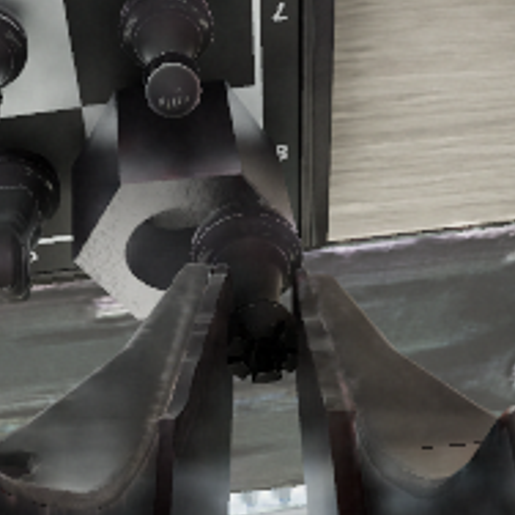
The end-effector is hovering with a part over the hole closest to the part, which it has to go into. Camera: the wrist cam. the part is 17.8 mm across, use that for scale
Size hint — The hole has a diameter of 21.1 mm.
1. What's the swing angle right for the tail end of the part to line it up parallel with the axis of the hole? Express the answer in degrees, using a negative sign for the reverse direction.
0

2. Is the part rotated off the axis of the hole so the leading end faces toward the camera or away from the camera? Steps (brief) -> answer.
If it were straight, the part would be seen about 46° from end-on
It's seen about 35° from end-on
Its tail end leans 46 - 35 = 11° toward the camera, so its leading end points away from the camera
Answer: Away

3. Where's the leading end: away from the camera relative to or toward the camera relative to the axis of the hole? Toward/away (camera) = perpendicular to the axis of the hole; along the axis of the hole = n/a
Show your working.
Leading end at (244, 244), hole at (185, 251)
Gap along the axis ≈ 6.9 mm
Pushed straight in, it lands at (239, 215)
Its miss has a component of 28.0 px toward the camera
Scale that way ≈ 4.17 px/mm
Offset = 28.0 / 4.17 = 6.7 mm
Answer: Toward

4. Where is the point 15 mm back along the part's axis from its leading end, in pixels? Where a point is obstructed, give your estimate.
(255, 301)

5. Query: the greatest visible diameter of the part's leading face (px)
107 px

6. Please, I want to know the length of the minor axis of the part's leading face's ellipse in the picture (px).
87 px

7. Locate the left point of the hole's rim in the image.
(125, 260)

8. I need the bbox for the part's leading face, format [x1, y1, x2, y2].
[191, 199, 297, 287]

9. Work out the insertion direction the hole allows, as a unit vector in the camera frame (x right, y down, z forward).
[-0.17, -0.72, 0.68]

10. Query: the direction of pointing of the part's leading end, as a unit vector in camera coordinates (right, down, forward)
[-0.15, -0.58, 0.80]
